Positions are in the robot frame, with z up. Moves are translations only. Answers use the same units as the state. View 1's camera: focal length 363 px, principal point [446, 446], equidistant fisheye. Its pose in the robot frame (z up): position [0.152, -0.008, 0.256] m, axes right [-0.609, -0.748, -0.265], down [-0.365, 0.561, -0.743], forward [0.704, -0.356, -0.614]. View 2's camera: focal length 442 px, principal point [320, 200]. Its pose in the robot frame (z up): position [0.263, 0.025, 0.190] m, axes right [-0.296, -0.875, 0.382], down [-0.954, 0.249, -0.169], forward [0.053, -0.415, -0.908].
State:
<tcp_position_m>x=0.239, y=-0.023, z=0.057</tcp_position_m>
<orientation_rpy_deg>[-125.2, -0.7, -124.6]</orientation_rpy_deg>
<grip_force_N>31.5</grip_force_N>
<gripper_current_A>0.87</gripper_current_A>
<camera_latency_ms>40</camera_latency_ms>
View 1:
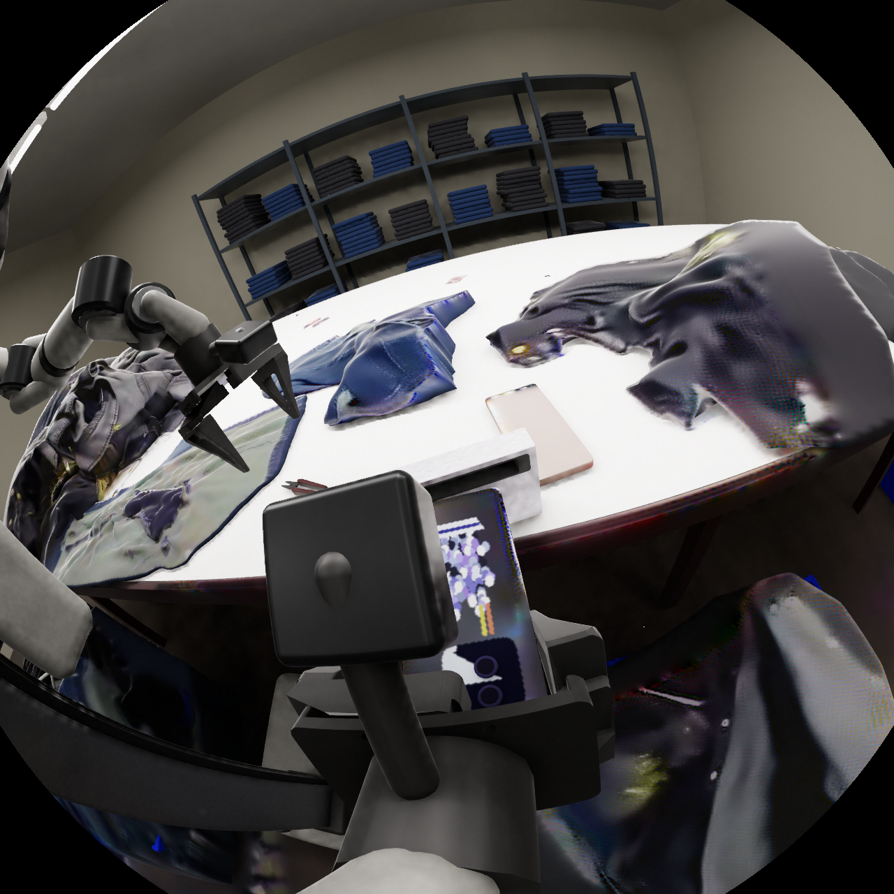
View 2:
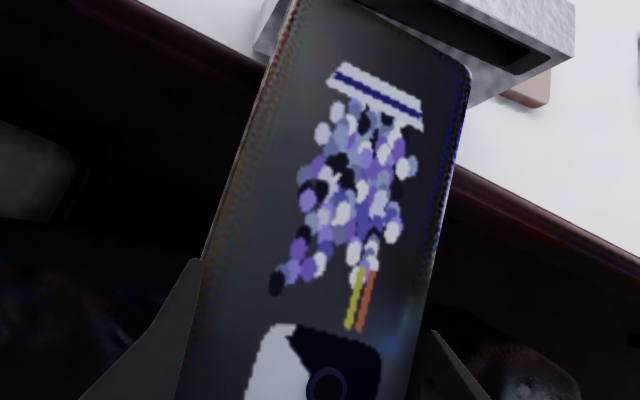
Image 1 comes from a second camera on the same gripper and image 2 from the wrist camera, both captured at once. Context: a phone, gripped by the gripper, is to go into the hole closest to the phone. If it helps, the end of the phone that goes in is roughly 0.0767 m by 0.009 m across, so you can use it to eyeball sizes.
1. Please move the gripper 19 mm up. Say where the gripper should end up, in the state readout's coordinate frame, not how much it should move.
x=0.239, y=-0.023, z=0.076

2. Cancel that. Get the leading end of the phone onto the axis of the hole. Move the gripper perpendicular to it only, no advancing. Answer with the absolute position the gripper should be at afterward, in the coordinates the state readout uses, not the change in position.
x=0.231, y=-0.037, z=0.064
